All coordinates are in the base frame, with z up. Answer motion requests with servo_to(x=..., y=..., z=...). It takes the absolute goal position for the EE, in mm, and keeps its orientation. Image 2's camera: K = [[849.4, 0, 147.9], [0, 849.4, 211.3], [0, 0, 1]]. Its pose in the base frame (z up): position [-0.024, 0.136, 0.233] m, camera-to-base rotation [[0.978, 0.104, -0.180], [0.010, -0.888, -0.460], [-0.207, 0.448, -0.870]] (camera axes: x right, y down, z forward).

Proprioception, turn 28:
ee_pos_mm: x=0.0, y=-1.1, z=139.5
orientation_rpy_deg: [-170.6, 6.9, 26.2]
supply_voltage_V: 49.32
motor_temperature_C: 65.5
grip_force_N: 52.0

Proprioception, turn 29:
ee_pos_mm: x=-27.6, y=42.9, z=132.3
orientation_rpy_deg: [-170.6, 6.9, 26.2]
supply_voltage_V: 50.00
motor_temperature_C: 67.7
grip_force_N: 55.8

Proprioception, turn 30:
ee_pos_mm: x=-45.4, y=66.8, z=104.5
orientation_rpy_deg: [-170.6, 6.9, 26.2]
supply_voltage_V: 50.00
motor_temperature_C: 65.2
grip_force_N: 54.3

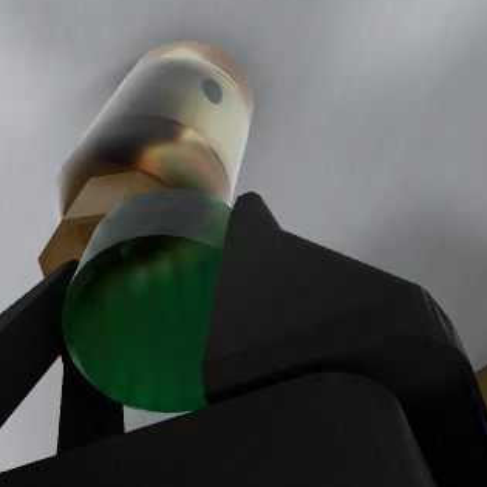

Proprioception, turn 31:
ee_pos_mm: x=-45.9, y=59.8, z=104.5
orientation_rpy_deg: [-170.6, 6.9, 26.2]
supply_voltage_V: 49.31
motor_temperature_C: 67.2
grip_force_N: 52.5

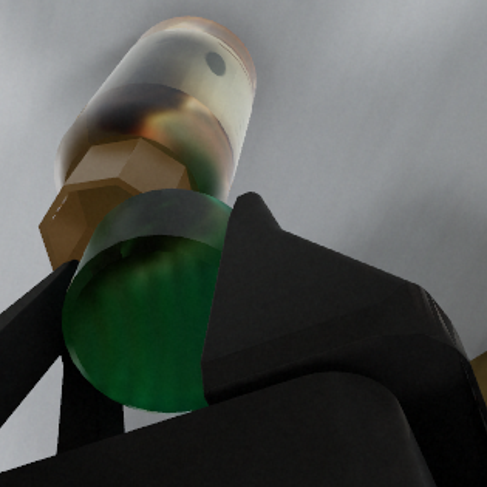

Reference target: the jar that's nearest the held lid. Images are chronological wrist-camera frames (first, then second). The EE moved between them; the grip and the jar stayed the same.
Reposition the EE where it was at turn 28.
servo_to(x=0.0, y=-1.1, z=139.5)
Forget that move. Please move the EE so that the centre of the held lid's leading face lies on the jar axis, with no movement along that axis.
servo_to(x=-59.0, y=61.3, z=104.5)
